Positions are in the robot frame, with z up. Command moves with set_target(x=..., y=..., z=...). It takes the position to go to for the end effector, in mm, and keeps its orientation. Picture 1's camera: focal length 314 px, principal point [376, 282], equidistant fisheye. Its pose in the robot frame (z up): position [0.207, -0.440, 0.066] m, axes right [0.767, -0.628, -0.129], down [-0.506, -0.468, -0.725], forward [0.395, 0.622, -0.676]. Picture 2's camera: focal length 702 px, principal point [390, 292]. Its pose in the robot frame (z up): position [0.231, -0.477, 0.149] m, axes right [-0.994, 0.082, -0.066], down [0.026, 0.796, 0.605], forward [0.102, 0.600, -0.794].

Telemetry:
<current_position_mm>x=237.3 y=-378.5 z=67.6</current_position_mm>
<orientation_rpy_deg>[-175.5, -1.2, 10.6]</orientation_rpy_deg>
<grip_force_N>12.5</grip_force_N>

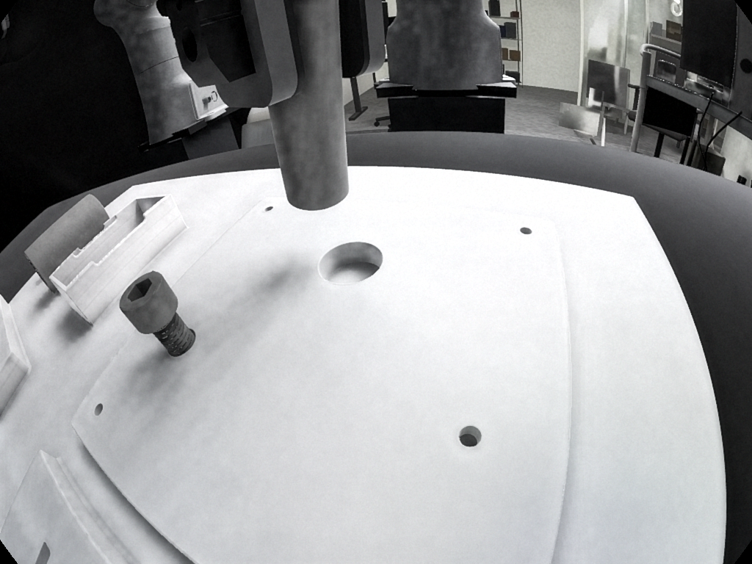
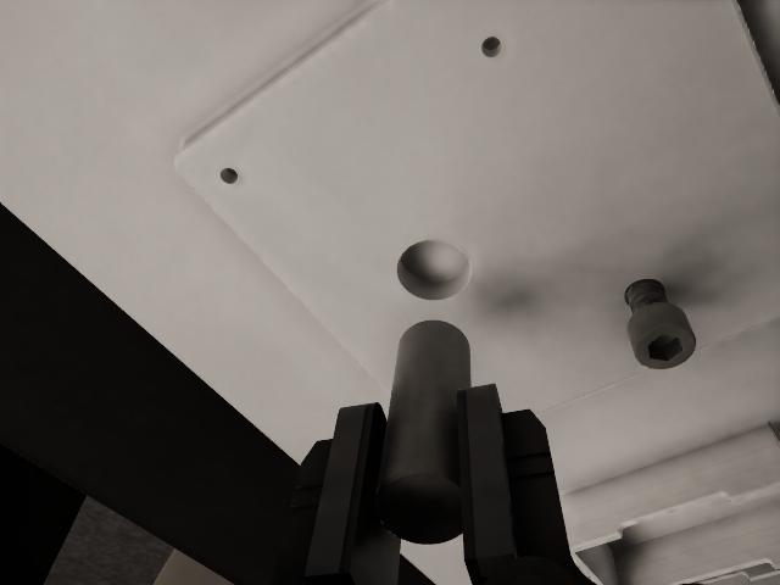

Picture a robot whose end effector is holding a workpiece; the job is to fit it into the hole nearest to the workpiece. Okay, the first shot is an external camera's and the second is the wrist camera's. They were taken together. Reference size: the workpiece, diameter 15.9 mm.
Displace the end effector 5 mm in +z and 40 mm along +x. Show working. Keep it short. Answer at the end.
Now at x=237.3 y=-378.5 z=67.6
Move by x=40.0 y=0.0 z=5.0
x: 237.3 + 40.0 = 277.3
y: -378.5 + 0.0 = -378.5
z: 67.6 + 5.0 = 72.6
=> set_target(x=277.3, y=-378.5, z=72.6)
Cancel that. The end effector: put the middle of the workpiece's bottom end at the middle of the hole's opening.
set_target(x=237.1, y=-387.6, z=50.1)
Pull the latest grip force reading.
12.5 N
